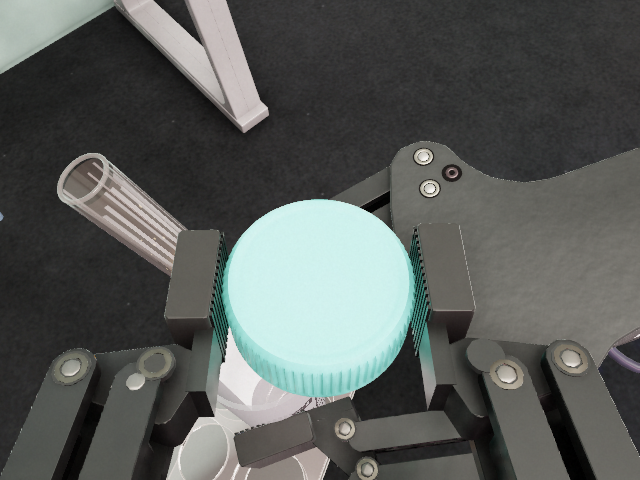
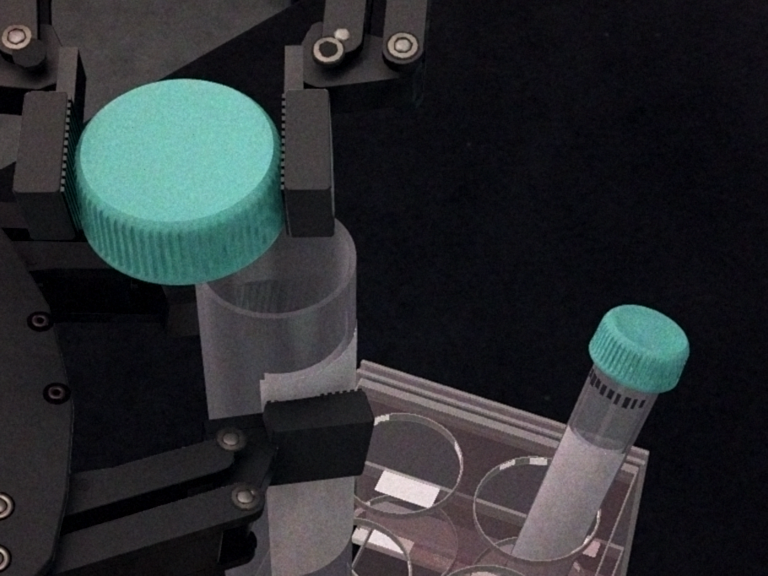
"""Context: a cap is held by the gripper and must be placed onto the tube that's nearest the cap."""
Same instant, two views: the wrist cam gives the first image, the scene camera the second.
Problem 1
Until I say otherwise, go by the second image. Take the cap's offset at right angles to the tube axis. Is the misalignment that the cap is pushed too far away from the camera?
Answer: No

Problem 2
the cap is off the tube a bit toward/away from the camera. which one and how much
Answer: toward, 1.1 mm

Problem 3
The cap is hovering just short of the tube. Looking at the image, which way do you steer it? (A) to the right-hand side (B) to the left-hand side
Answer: A

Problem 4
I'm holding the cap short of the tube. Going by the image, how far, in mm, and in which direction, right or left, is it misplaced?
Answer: 14.3 mm, left

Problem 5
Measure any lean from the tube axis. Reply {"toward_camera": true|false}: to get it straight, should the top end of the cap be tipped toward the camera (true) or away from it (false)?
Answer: {"toward_camera": false}

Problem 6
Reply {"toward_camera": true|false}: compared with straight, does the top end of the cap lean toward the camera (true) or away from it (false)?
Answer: {"toward_camera": true}
